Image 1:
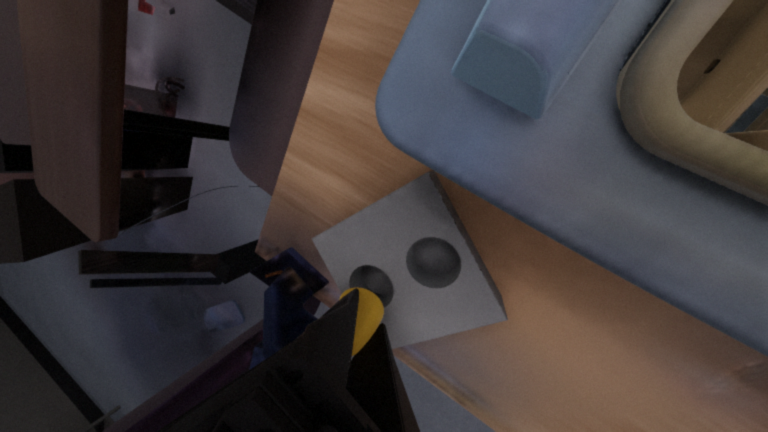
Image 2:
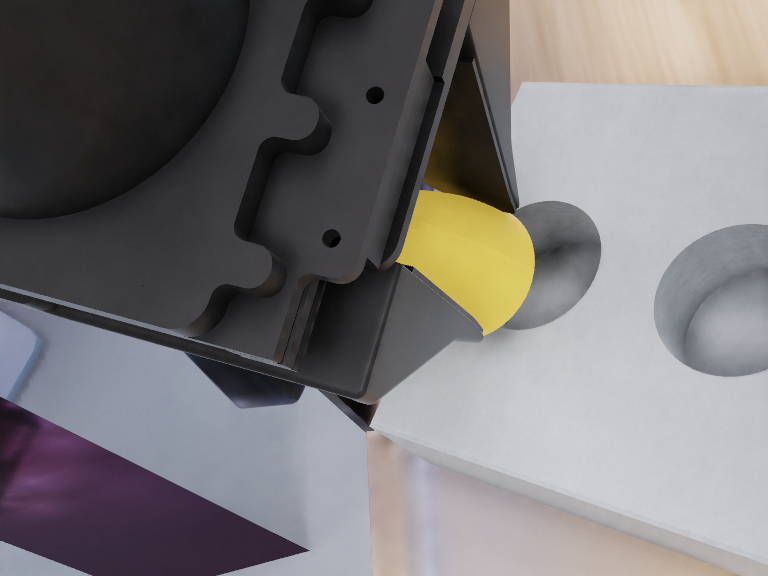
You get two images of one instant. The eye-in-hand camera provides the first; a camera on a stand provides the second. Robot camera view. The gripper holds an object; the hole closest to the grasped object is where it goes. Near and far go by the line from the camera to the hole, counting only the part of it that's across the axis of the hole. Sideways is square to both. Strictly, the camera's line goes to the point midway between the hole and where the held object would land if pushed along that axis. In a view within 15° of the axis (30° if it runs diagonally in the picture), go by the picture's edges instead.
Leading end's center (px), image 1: (361, 306)
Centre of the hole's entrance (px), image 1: (370, 287)
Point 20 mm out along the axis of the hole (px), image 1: (358, 303)
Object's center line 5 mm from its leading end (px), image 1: (359, 311)
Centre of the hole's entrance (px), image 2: (532, 263)
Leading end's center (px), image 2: (472, 272)
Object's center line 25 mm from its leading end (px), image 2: (415, 238)
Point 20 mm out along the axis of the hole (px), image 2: (492, 221)
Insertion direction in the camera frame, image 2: [0.54, 0.44, 0.71]
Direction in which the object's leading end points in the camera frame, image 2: [0.56, 0.28, 0.78]
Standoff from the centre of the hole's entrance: 7.4 mm
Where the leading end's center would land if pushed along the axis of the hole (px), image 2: (487, 286)
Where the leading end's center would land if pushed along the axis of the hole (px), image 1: (365, 301)
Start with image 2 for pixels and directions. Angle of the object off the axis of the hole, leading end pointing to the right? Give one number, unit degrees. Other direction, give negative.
+6.8
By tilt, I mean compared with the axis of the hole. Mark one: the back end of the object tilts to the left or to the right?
left
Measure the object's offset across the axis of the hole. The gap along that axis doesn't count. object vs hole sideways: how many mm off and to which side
11.4 mm, left
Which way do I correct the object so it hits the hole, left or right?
right
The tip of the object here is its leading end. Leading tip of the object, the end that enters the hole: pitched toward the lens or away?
Away
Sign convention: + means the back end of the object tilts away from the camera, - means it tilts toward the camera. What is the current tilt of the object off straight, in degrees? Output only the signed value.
-7.3
